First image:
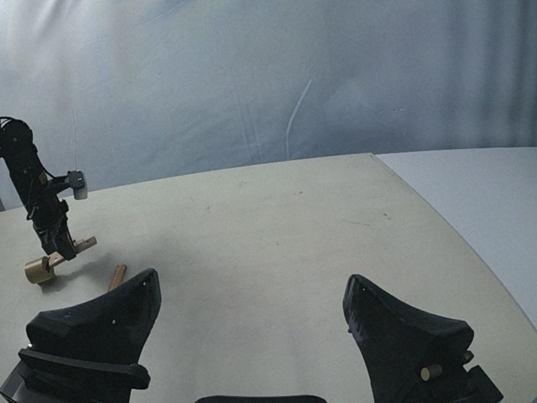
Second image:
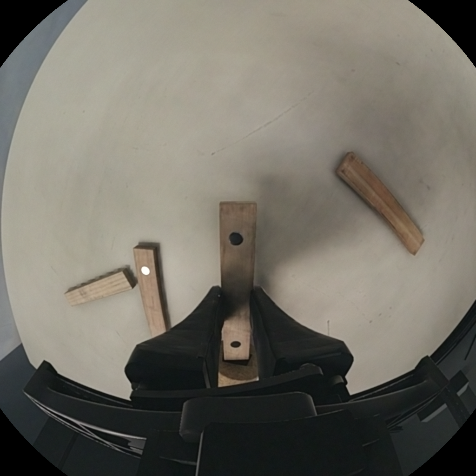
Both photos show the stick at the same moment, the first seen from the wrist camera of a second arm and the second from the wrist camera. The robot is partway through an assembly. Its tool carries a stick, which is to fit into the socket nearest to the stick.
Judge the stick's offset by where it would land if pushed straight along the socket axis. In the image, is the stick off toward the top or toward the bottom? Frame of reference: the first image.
Top

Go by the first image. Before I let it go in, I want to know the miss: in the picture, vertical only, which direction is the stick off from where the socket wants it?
Up

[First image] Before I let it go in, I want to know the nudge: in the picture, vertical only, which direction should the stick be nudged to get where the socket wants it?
Down

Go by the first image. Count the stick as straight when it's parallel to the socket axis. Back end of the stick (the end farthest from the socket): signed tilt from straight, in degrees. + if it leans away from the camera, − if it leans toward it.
11.6°

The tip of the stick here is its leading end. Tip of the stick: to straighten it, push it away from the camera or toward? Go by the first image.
Away

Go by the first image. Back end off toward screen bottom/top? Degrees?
Toward screen top, 7.7°
